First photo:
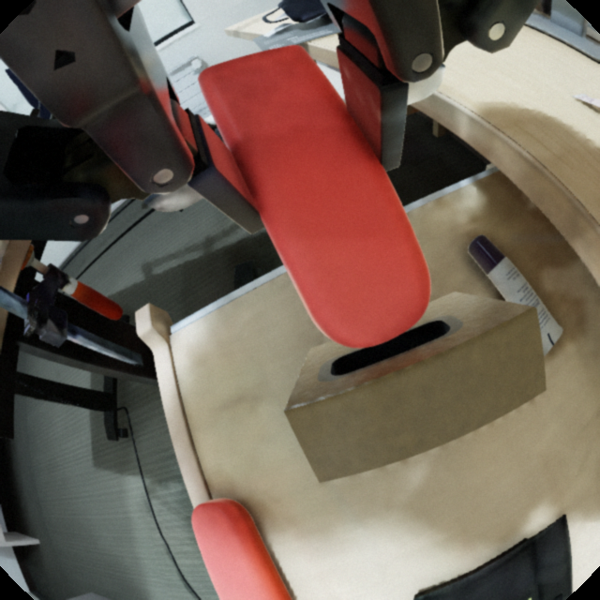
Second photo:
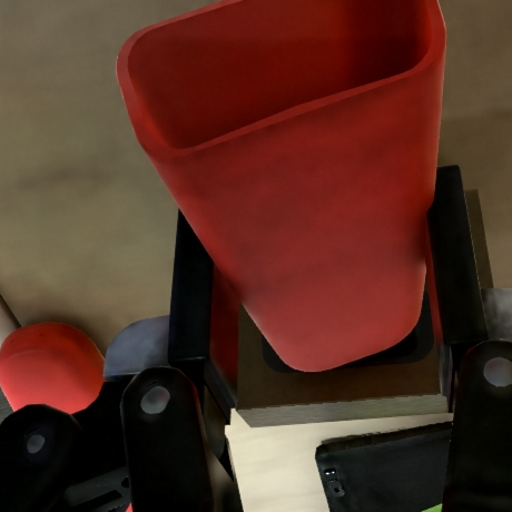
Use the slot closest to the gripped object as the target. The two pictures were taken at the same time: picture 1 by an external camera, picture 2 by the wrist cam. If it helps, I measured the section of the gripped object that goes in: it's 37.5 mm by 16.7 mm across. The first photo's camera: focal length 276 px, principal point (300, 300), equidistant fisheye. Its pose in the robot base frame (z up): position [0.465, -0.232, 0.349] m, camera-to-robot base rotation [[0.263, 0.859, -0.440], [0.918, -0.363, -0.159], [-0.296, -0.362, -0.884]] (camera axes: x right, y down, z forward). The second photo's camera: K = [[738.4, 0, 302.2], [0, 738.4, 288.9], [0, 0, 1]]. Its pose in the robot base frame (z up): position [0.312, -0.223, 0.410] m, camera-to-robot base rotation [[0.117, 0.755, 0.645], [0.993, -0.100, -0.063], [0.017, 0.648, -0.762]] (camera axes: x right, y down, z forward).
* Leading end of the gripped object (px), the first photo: (389, 335)
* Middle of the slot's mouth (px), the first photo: (390, 346)
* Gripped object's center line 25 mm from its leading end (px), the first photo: (354, 255)
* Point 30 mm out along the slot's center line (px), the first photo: (355, 252)
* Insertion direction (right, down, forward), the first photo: [0.37, 0.93, 0.03]
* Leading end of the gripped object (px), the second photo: (349, 336)
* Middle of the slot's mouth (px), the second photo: (348, 328)
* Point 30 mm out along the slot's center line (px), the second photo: (343, 289)
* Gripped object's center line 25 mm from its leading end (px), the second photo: (340, 299)
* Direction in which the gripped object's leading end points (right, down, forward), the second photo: [0.14, 0.40, 0.91]
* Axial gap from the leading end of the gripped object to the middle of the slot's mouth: 4.5 mm
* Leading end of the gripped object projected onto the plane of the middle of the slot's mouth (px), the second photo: (350, 341)
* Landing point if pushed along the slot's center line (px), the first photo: (393, 349)

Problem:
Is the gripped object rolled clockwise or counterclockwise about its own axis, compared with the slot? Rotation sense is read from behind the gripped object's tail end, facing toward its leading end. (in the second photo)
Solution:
Counterclockwise

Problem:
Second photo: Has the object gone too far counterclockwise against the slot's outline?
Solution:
Yes

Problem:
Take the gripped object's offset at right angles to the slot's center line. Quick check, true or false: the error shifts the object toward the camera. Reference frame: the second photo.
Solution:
True

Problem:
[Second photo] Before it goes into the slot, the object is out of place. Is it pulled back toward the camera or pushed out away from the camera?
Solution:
Pulled back

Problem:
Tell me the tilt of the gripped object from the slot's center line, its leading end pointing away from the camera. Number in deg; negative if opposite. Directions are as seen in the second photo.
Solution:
-3.1

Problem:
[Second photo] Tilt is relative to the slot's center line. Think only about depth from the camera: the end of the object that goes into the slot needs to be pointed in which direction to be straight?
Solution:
Away from the camera

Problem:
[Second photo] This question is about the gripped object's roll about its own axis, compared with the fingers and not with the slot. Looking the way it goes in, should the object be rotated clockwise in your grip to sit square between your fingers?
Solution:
Yes

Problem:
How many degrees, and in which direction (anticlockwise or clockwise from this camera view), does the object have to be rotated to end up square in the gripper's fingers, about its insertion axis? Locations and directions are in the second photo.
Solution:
15.7°, clockwise
